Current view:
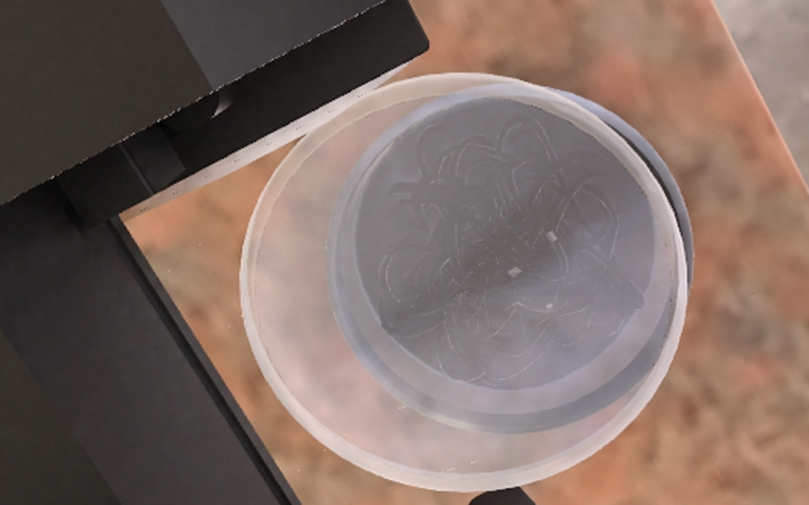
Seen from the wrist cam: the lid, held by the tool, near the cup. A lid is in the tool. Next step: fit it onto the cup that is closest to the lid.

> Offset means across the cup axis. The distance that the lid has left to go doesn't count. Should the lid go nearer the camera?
No

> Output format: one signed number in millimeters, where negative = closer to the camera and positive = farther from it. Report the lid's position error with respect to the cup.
-4.3

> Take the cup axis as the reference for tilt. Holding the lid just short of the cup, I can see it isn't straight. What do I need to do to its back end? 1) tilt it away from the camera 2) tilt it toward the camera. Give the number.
2

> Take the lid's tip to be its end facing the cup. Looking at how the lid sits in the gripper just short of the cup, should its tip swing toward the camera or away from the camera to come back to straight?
Its tip should swing 2.8° away from the camera.

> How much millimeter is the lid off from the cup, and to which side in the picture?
10.1 mm to the left

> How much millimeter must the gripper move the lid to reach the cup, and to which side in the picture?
10.1 mm to the right

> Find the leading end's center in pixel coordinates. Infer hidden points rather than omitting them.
[459, 286]

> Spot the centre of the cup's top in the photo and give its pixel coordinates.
[508, 268]

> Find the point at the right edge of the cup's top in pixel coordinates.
[696, 240]

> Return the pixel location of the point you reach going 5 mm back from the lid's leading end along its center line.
[460, 297]

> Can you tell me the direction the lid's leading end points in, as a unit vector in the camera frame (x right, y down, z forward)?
[0.05, -0.22, 0.97]

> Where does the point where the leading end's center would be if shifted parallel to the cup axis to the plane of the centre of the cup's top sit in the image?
[458, 256]

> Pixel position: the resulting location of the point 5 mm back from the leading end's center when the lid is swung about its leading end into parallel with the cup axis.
[460, 296]

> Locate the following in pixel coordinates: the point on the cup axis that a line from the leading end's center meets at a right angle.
[516, 299]
